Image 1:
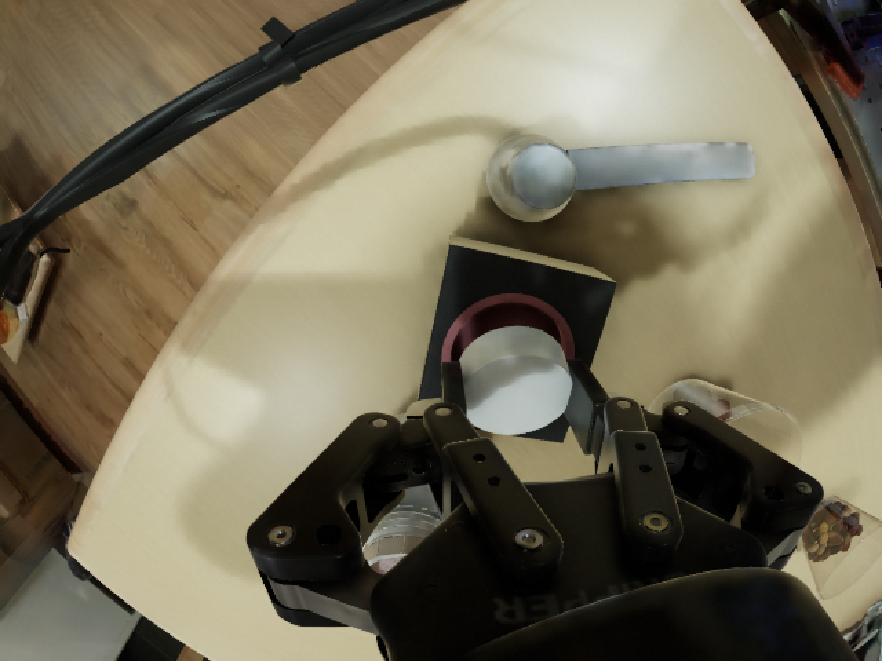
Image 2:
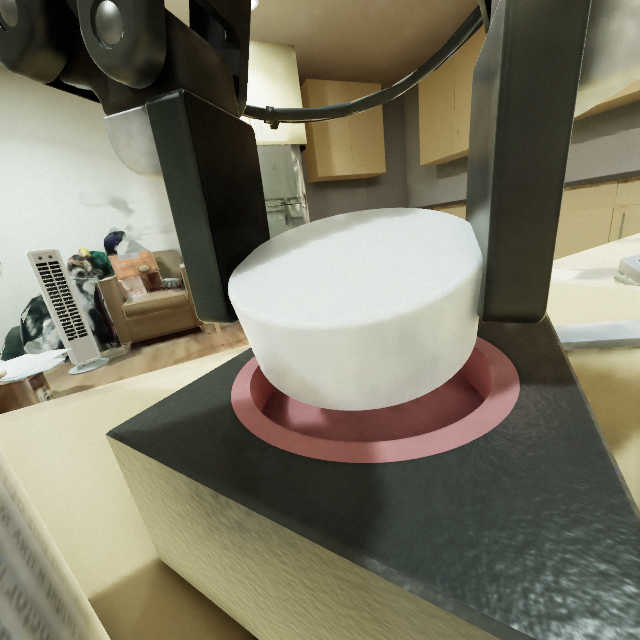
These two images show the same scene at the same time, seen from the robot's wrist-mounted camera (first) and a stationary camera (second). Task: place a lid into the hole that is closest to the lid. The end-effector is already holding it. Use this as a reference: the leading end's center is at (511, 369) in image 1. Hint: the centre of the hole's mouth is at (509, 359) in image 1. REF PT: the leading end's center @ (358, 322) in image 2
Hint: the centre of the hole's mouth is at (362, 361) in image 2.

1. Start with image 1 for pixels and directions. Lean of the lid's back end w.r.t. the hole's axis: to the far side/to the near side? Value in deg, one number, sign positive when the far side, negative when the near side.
18
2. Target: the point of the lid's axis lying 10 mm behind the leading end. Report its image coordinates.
(514, 386)
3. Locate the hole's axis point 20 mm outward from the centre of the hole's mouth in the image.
(515, 379)
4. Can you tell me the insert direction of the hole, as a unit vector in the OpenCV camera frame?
[0.03, -0.33, 0.94]
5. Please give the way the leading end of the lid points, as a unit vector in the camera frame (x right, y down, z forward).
[0.01, -0.61, 0.80]
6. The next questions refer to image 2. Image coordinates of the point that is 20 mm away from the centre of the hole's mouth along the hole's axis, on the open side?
(354, 272)
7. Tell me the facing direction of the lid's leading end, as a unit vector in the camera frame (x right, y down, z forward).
[0.21, 0.79, 0.57]
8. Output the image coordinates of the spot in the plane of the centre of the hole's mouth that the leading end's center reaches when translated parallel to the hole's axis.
(362, 362)
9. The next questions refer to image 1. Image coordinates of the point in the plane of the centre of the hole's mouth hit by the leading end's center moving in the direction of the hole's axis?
(509, 360)
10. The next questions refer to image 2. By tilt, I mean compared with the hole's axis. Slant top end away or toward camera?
away
